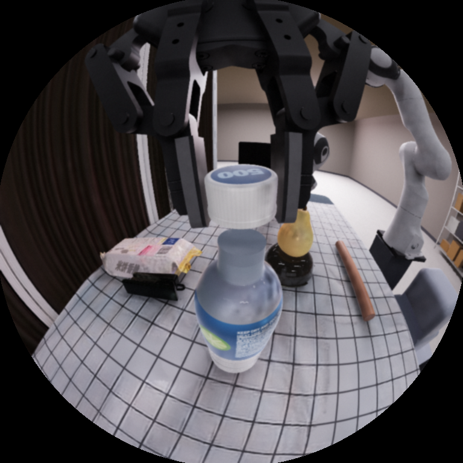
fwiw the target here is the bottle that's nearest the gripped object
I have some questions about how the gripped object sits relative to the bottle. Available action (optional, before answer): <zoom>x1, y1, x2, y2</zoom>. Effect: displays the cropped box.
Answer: <zoom>180, 150, 320, 290</zoom>
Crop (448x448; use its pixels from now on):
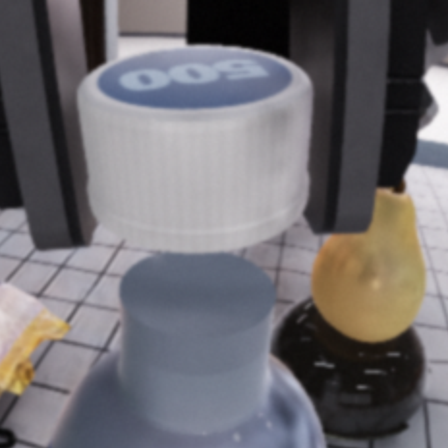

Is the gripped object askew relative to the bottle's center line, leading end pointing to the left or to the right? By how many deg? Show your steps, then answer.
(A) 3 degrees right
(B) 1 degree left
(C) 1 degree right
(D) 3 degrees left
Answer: Leading end at (198, 187)
10 mm back along its center line: (196, 123)
If it were straight, that would be at (200, 120)
The difference has a component of 4.2 px to the left
At about 7.45 px/mm, that's 4.2 / 7.45 = 0.6 mm
Its top leans asin(0.6 / 10) = 3° that way, so its leading end points to the right
So: A

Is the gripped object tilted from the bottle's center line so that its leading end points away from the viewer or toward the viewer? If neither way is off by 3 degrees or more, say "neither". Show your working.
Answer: If it were straight, the gripped object would be seen about 67° from end-on
It's seen about 59° from end-on
Its top leans 67 - 59 = 8° toward the viewer, so its leading end points away from the viewer
So: away

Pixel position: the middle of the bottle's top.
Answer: (197, 287)

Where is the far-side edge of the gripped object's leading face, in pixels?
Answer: (199, 140)

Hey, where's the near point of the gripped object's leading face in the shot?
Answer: (196, 254)

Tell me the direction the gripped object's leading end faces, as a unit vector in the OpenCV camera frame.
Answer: [0.06, 0.78, 0.62]

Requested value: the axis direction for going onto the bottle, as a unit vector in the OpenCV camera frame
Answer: [-0.01, 0.85, 0.52]

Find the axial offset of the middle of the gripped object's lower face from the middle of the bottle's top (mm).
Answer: 17.1

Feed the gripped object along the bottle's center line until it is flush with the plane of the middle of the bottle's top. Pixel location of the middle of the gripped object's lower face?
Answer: (194, 286)

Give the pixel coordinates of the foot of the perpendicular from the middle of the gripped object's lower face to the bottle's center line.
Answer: (202, 188)
